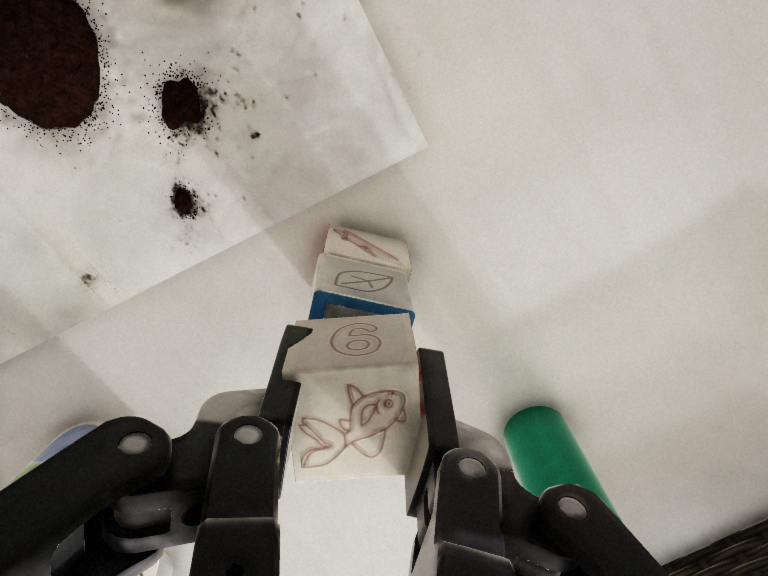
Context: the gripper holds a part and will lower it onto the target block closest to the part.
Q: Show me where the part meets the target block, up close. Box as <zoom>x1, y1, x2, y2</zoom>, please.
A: <zoom>260, 240, 520, 500</zoom>
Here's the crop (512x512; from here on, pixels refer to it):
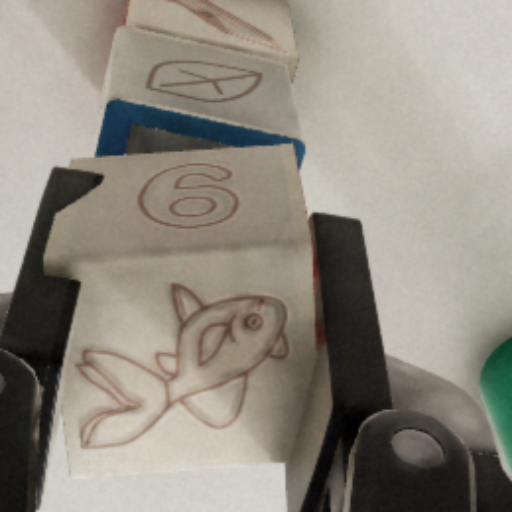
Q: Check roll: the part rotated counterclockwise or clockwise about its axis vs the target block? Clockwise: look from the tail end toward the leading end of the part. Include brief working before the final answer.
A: Across its leading end, its midline runs from (83, 253) to (297, 239)
Matched to the target block, that would run from (85, 223) to (293, 268)
So it's rolled about 18° counterclockwise
Final answer: counterclockwise
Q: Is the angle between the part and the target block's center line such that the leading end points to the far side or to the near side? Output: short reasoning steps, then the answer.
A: If it were straight, the part would be seen about 33° from end-on
It's seen about 27° from end-on
Its tail end leans 33 - 27 = 6° to the near side, so its leading end points to the far side
Final answer: far side
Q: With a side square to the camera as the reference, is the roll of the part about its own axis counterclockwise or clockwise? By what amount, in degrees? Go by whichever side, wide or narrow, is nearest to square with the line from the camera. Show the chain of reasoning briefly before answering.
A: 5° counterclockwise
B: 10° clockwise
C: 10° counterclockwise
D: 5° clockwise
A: Across its leading end, its midline runs from (83, 253) to (297, 239)
Square to the camera, that would run from (82, 244) to (297, 247)
So it's rolled about 5° counterclockwise
Final answer: A
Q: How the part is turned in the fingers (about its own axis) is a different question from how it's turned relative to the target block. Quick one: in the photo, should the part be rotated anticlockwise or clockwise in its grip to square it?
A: It should be rotated clockwise in its grip.
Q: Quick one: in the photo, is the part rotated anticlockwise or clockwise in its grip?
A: It's rotated anticlockwise in its grip.
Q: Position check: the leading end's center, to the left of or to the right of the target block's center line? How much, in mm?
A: 0.7 mm right
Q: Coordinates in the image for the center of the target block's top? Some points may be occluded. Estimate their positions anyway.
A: (186, 207)
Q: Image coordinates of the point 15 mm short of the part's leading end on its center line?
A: (189, 301)
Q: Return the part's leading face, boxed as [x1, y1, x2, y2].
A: [71, 141, 301, 345]
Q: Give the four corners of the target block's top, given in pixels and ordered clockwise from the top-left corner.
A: (107, 98), (310, 142), (257, 306), (66, 268)
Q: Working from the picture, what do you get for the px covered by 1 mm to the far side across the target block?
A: 5.8
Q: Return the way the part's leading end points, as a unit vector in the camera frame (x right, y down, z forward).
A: [-0.04, -0.33, 0.94]
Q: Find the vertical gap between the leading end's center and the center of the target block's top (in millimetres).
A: 10.2
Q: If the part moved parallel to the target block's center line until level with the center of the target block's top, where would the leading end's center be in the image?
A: (190, 209)
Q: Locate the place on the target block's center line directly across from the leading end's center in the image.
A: (185, 244)
